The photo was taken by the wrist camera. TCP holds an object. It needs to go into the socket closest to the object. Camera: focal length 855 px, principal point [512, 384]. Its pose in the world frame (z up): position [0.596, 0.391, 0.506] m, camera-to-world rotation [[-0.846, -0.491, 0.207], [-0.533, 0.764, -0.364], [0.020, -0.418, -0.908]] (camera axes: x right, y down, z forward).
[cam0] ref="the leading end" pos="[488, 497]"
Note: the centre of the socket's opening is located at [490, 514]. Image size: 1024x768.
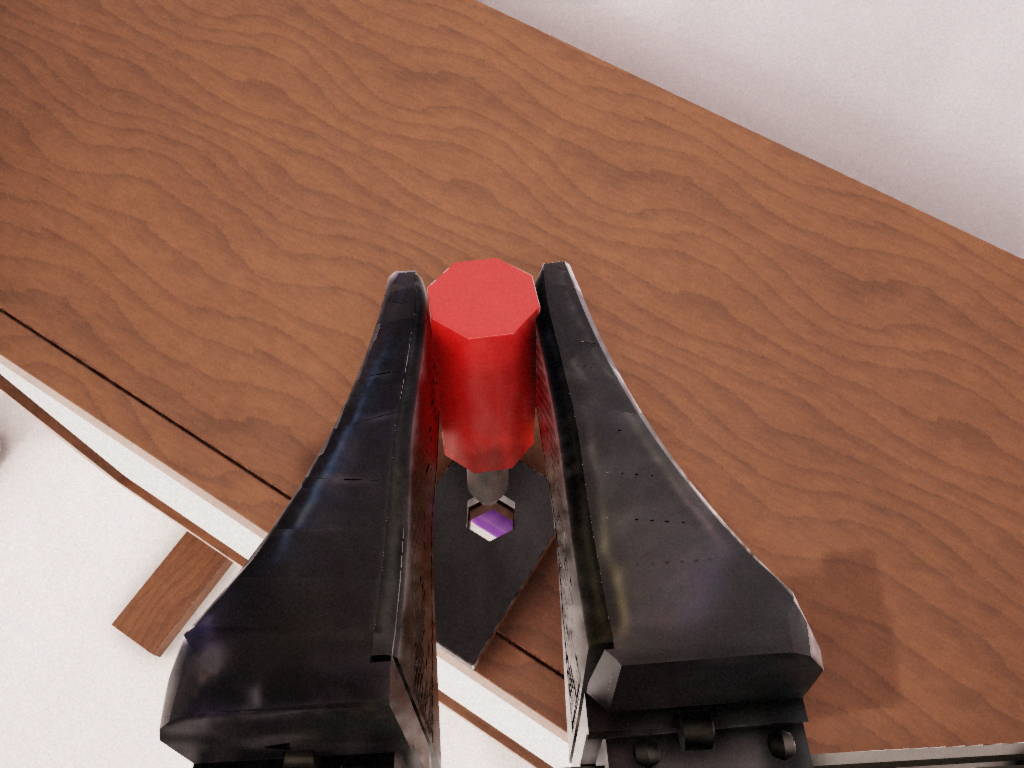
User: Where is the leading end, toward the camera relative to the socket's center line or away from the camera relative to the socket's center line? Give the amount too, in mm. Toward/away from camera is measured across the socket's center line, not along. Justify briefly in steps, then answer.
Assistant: Leading end at [488, 497], socket at [490, 514]
Gap along the axis ≈ 2.0 mm
Pushed straight in, it lands at [488, 499]
Its miss has a component of 14.7 px away from the camera
Scale that way ≈ 4.78 px/mm
Offset = 14.7 / 4.78 = 3.1 mm
Answer: away, 3.1 mm
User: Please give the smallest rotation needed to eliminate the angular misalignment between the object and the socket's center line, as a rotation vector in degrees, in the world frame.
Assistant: [-11, -8, 0]
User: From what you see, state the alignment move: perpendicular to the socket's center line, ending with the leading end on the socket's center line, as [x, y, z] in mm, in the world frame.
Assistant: [-2.1, 2.3, 0.0]
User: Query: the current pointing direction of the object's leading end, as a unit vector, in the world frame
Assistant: [-0.13, 0.19, -0.97]
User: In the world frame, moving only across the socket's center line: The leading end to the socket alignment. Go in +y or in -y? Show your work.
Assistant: Move right ≈ 0.5 mm, along [-0.83, -0.55, 0.00]
Move away from the camera ≈ -3.1 mm, along [0.55, -0.83, 0.00]
y: 0.5 × -0.55 + -3.1 × -0.83 = 2.3 mm
Answer: +y
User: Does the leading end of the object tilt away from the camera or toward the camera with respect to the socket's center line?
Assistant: toward
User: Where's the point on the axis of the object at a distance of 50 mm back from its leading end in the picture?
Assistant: [484, 332]
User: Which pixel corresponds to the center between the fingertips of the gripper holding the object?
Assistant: [482, 308]
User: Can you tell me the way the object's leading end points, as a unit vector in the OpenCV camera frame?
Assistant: [-0.01, 0.62, 0.79]
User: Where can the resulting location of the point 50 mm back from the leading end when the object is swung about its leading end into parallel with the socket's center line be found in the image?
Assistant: [486, 396]
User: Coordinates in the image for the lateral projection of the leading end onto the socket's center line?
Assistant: [490, 511]
